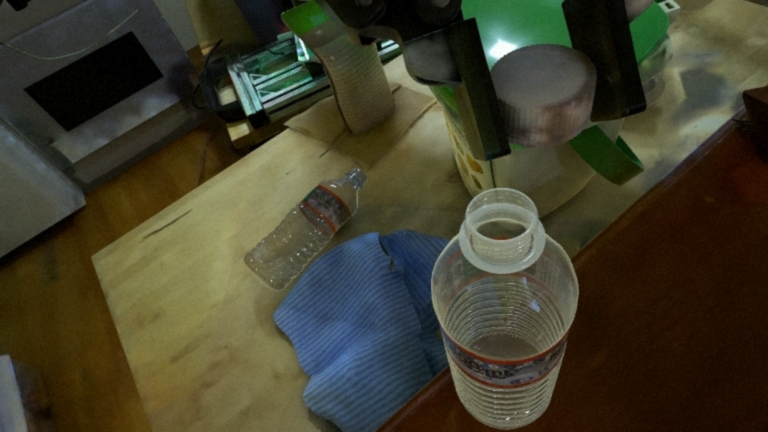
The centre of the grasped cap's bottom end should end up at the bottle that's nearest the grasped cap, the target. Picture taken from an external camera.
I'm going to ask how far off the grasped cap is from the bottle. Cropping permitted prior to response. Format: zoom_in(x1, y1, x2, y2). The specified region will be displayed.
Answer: zoom_in(390, 40, 680, 330)
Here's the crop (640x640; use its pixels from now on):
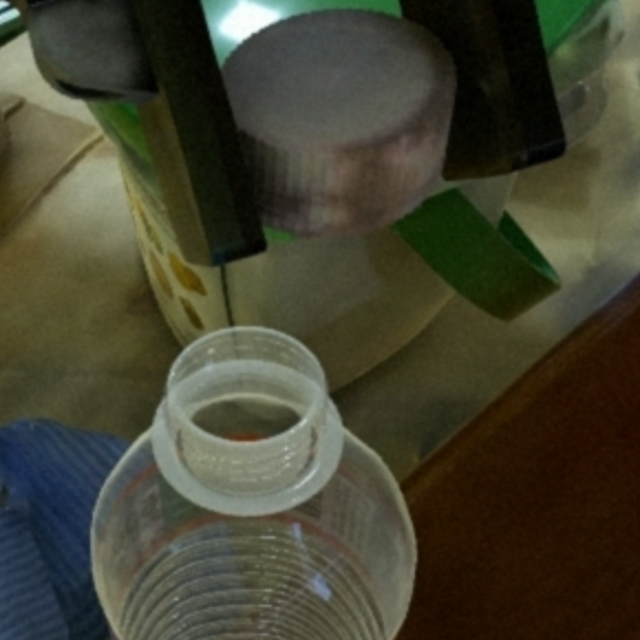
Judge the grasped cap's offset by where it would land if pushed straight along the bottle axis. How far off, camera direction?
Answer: 14.7 mm too far from the camera.
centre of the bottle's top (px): (244, 384)
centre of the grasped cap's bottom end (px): (325, 161)
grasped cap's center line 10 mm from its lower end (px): (330, 104)
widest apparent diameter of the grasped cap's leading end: 228 px
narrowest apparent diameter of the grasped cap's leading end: 149 px
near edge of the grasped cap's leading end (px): (324, 241)
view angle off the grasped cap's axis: 47 degrees
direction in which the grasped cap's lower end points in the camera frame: [0.21, 0.57, 0.79]
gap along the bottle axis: 34.0 mm
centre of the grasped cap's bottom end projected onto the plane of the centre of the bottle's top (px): (313, 316)
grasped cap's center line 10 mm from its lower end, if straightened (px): (329, 103)
